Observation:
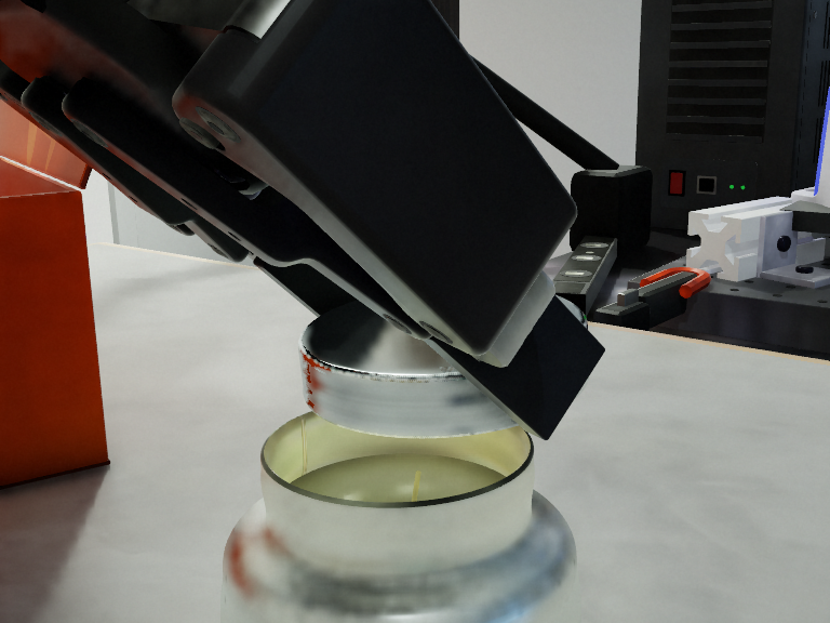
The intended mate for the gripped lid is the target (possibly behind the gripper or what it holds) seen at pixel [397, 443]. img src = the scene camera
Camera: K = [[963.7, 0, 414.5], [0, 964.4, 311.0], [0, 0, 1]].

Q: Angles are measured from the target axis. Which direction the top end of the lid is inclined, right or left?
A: It is inclined to the left.

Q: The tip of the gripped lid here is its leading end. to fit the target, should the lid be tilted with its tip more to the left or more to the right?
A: left

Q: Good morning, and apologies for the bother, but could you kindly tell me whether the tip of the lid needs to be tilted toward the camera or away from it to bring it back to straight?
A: Toward

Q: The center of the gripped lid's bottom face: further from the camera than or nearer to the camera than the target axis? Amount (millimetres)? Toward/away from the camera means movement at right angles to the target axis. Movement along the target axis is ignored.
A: further, 10.5 mm

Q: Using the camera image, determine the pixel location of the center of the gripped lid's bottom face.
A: [445, 377]

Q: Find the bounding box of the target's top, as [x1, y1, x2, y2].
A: [260, 397, 533, 505]

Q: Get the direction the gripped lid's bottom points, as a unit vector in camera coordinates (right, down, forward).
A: [0.08, 0.95, 0.30]

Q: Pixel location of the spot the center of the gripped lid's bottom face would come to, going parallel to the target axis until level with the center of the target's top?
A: [446, 424]
